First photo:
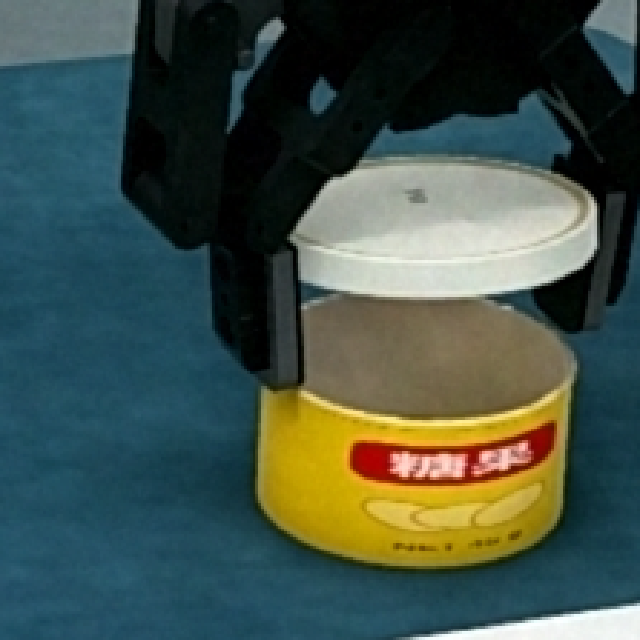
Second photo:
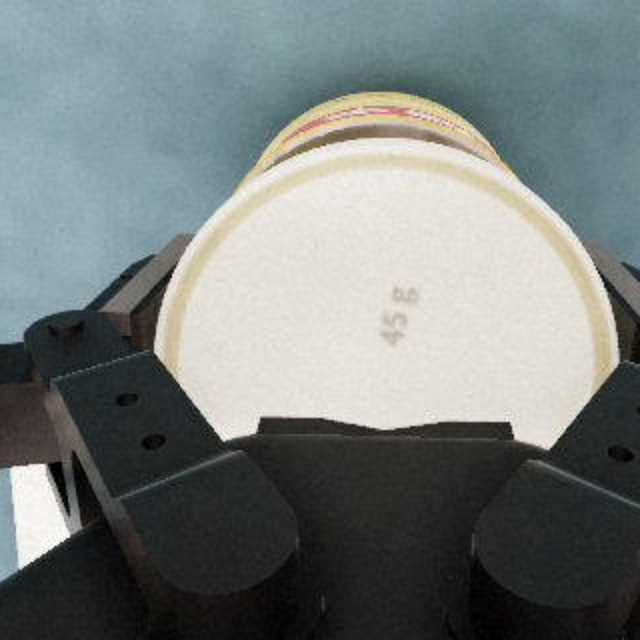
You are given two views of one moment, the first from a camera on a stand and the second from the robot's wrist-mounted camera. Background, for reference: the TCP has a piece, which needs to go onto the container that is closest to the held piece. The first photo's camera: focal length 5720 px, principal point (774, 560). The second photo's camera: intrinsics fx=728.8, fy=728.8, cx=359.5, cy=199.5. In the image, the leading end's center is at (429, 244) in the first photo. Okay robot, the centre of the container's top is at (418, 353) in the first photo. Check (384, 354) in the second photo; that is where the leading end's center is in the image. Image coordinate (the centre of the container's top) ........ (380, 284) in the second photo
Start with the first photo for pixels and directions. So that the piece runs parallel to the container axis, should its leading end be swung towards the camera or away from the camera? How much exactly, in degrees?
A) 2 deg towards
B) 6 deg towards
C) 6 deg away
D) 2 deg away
C
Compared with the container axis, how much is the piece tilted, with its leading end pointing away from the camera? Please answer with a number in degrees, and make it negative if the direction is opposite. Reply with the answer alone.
-6
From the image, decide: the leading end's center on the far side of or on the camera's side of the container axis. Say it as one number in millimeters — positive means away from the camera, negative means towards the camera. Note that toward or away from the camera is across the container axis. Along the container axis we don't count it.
-0.6
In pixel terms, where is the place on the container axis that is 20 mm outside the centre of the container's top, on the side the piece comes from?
(423, 274)
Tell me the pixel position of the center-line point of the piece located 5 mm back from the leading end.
(429, 223)
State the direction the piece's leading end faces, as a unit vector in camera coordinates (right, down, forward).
[-0.01, 0.93, 0.37]
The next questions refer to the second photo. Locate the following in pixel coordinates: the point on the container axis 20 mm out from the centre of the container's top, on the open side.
(381, 328)
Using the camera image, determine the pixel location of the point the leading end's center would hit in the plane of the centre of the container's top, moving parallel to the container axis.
(382, 288)
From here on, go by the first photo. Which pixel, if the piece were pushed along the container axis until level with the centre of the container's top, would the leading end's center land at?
(422, 354)
